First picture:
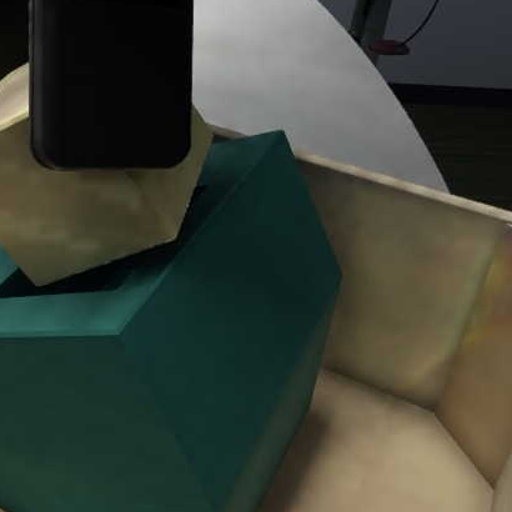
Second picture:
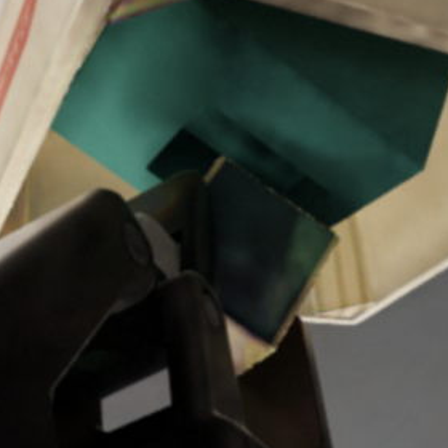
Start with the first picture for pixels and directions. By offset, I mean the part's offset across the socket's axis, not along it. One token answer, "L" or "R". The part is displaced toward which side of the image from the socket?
R
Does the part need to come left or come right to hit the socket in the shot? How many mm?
Left, 7 mm
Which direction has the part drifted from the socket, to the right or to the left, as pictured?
It has drifted to the right.
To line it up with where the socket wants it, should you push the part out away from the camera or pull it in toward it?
Push out
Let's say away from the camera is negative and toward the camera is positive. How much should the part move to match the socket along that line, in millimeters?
-6 mm
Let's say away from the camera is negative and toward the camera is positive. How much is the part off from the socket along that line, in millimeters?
+6 mm
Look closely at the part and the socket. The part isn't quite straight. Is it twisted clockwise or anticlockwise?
anticlockwise
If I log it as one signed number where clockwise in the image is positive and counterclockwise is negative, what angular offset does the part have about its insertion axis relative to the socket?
-11°
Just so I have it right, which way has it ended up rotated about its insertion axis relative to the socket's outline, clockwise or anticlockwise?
Anticlockwise
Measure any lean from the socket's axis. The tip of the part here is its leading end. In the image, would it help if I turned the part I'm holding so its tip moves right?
No
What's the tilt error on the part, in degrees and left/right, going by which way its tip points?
10° right
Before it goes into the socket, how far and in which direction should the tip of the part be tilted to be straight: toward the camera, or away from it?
3° toward the camera
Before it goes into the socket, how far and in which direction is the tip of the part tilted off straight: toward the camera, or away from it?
3° away from the camera
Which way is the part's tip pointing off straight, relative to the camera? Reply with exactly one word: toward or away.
away
